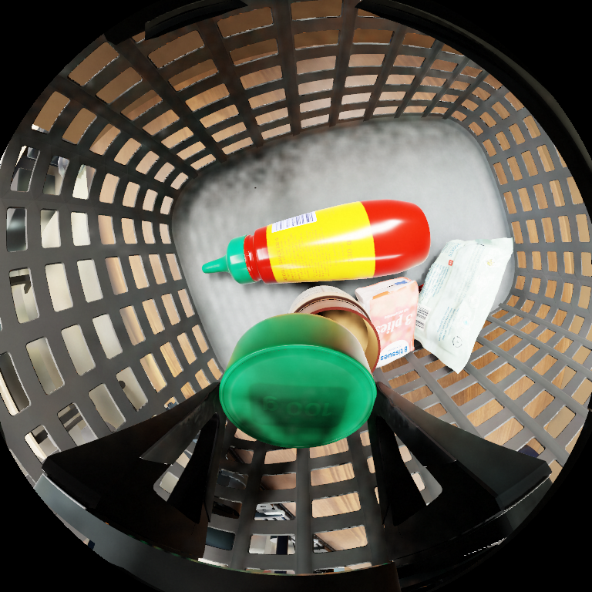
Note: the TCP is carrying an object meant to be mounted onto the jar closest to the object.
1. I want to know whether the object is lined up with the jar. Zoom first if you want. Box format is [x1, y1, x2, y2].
[200, 210, 490, 500]
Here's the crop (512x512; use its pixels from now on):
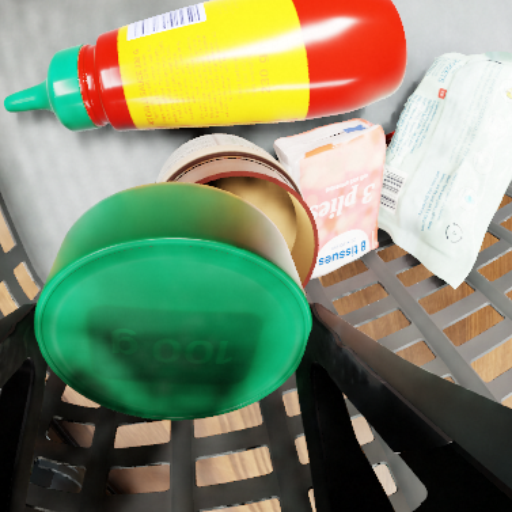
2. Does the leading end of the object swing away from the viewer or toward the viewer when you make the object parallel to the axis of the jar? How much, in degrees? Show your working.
If it were straight, the object would be seen about 29° from end-on
It's seen about 41° from end-on
Its tail end leans 41 - 29 = 12° away from the viewer, so its leading end points toward the viewer
=> away, 12°
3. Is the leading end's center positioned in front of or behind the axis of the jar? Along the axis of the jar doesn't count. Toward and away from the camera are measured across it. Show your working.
Leading end at [173, 288], jar at [236, 255]
Gap along the axis ≈ 23.8 mm
Pushed straight on, it lands at [175, 254]
Its miss has a component of 8.6 px toward the viewer
Scale that way ≈ 2.66 px/mm
Offset = 8.6 / 2.66 = 3.2 mm
=> in front
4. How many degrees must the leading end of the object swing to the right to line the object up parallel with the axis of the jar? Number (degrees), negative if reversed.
-1
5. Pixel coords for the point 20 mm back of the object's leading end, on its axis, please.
[172, 340]
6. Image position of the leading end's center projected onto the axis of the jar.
[246, 288]
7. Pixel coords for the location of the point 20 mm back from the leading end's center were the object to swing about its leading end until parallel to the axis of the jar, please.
[171, 328]
